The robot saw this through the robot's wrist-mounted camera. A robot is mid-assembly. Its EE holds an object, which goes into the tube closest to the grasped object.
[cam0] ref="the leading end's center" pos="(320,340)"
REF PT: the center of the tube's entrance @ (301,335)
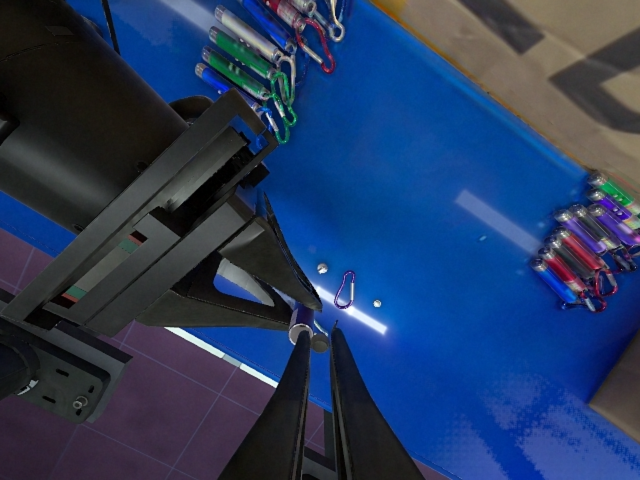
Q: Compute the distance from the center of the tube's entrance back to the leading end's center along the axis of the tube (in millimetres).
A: 8.3 mm

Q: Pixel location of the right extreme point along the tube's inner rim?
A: (311,335)

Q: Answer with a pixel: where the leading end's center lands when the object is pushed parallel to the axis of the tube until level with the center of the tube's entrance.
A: (320,330)

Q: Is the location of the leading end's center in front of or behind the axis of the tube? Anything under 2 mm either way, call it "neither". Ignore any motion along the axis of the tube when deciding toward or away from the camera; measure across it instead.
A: In front

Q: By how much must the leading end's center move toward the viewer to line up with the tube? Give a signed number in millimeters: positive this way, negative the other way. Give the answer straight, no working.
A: -3.0

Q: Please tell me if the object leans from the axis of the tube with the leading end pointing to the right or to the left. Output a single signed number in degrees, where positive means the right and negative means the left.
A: 0

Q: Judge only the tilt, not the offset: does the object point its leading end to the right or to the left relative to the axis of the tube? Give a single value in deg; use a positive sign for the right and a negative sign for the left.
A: 0

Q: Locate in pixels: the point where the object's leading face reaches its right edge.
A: (329,341)

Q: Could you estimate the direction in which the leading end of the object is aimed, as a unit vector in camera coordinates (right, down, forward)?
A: [0.01, -0.31, 0.95]

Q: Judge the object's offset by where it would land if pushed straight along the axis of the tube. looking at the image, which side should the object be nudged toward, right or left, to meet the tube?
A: left

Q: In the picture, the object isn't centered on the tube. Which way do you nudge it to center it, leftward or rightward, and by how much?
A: Leftward, 9.3 mm
